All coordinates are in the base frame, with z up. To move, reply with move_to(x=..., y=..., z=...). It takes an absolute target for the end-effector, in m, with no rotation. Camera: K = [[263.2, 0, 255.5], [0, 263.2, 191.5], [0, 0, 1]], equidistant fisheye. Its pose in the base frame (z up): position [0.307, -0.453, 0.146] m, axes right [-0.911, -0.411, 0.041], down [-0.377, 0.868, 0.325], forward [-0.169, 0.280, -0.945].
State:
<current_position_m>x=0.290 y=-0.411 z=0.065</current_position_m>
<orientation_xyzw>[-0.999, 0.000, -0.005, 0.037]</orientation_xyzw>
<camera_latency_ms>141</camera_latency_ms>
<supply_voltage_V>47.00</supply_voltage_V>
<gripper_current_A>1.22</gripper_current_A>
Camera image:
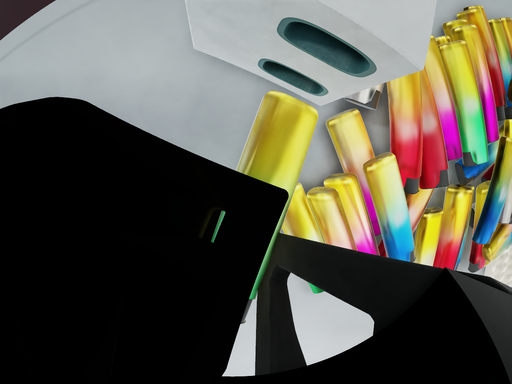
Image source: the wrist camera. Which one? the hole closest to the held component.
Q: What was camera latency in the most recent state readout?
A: 141 ms

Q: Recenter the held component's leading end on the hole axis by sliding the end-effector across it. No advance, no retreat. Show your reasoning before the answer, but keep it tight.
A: Now at x=0.290 y=-0.411 z=0.065
Move by x=0.003 y=0.000 z=-0.002
x: 0.290 + 0.003 = 0.293
y: -0.411 + 0.000 = -0.411
z: 0.065 - 0.002 = 0.063
So: move_to(x=0.293, y=-0.411, z=0.063)
